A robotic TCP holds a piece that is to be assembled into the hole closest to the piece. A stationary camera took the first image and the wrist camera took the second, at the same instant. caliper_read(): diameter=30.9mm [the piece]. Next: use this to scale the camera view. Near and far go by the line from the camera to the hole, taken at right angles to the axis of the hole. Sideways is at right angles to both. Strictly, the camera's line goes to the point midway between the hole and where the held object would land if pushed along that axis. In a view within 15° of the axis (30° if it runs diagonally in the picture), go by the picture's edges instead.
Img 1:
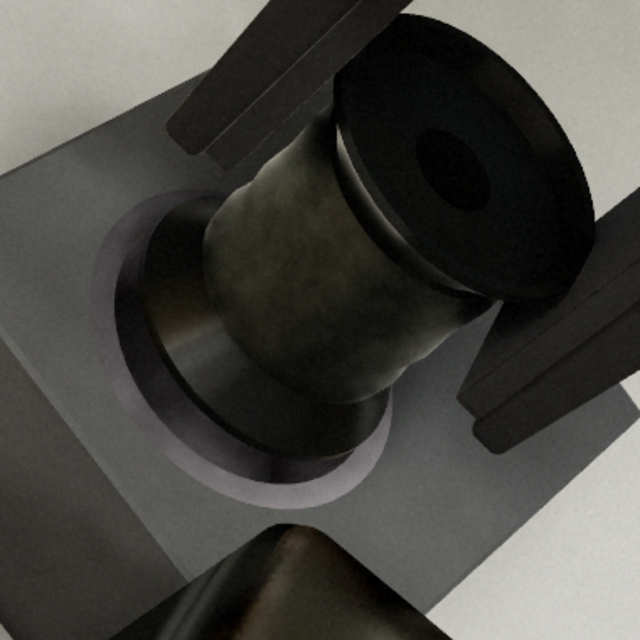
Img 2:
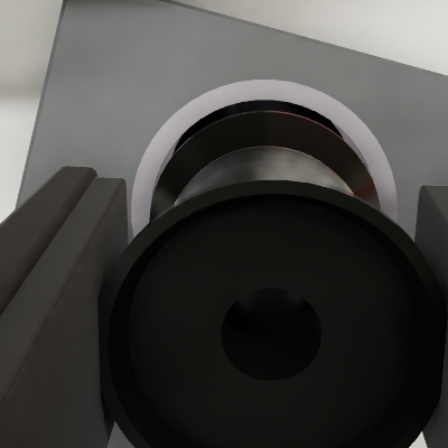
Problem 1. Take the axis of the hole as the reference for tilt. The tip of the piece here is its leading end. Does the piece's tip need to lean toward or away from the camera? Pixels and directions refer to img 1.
It needs to lean away from the camera.

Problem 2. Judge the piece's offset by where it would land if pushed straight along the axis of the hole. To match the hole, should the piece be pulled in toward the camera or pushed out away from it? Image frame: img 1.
Pulled in
